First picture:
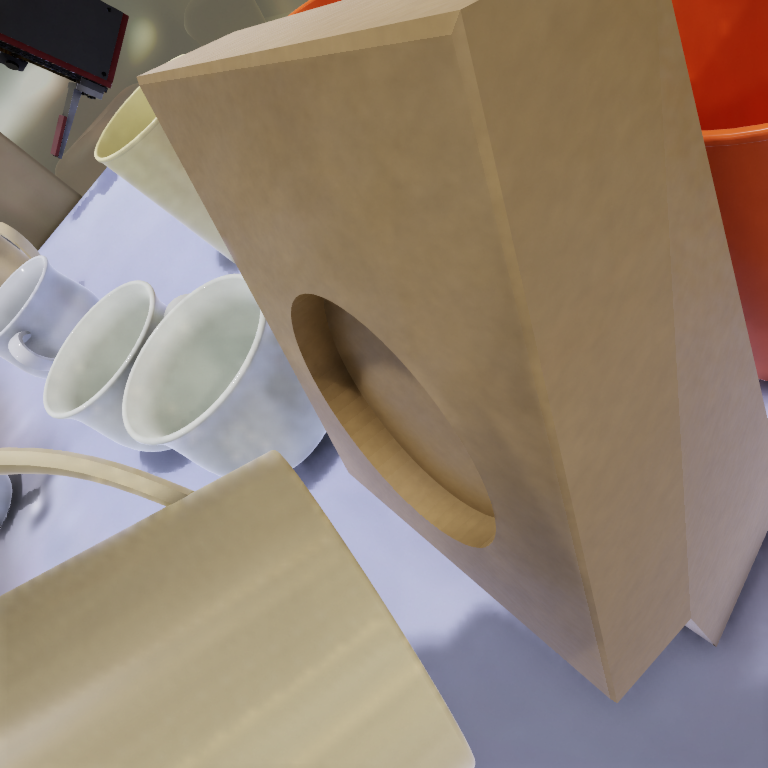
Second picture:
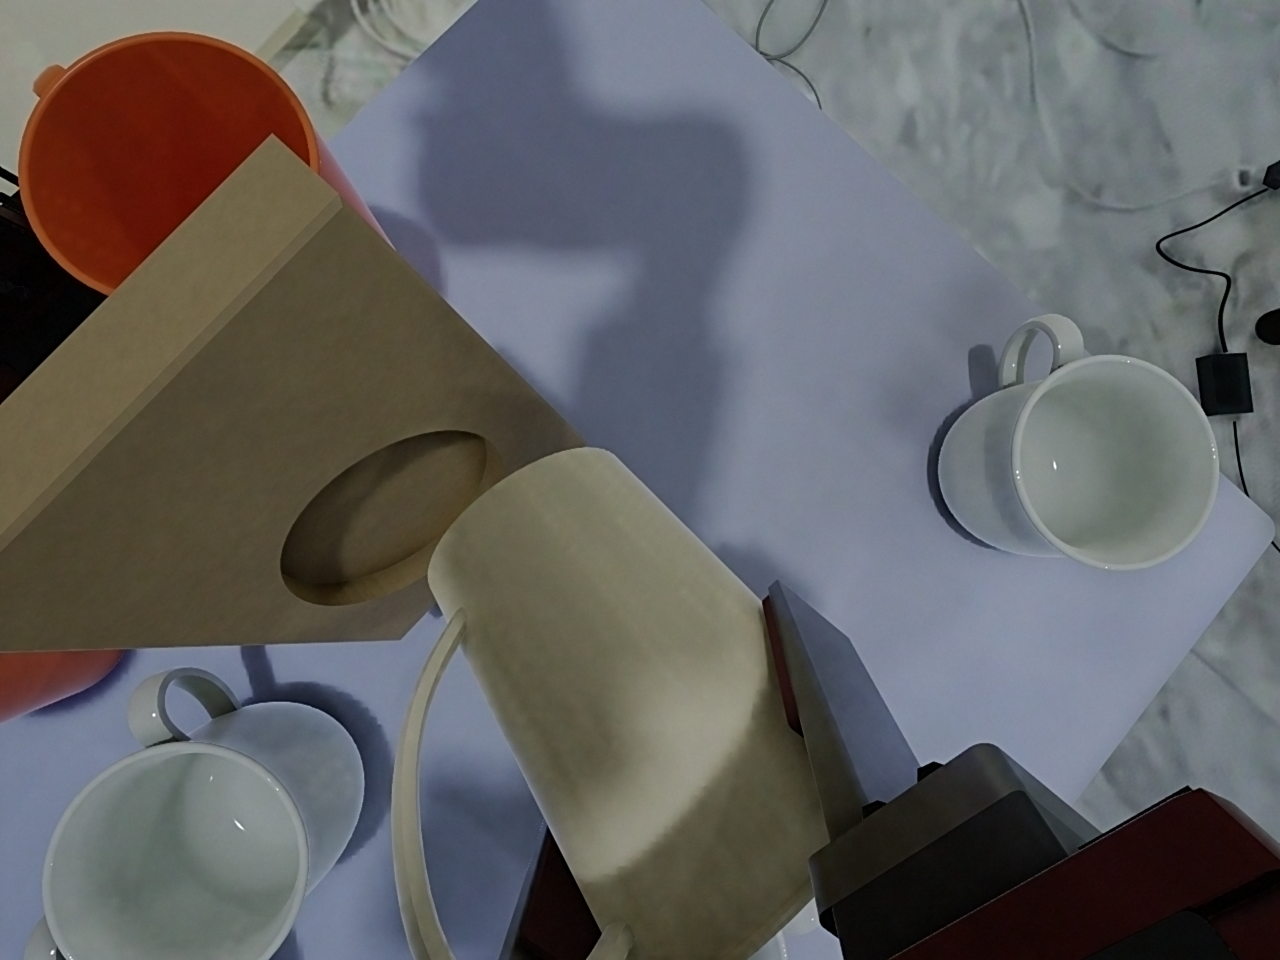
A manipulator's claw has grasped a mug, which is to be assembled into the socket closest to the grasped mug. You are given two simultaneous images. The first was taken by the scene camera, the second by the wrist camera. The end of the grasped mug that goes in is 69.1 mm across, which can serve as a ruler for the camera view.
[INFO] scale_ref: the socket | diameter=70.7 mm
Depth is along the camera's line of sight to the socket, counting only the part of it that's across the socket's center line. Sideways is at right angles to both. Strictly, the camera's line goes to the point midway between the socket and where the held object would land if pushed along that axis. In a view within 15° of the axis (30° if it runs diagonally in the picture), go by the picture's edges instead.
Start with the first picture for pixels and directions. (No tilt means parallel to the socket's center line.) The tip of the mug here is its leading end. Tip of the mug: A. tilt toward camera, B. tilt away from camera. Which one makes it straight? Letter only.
B
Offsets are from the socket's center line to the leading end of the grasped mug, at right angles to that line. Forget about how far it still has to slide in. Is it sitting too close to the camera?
Yes
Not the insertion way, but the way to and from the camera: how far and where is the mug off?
10.2 mm too close to the camera
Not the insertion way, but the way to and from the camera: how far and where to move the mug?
10.2 mm farther from the camera
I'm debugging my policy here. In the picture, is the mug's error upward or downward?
Downward
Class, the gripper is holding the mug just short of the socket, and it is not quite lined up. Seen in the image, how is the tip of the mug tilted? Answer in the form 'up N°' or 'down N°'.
down 5°
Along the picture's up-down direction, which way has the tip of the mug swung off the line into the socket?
Downward
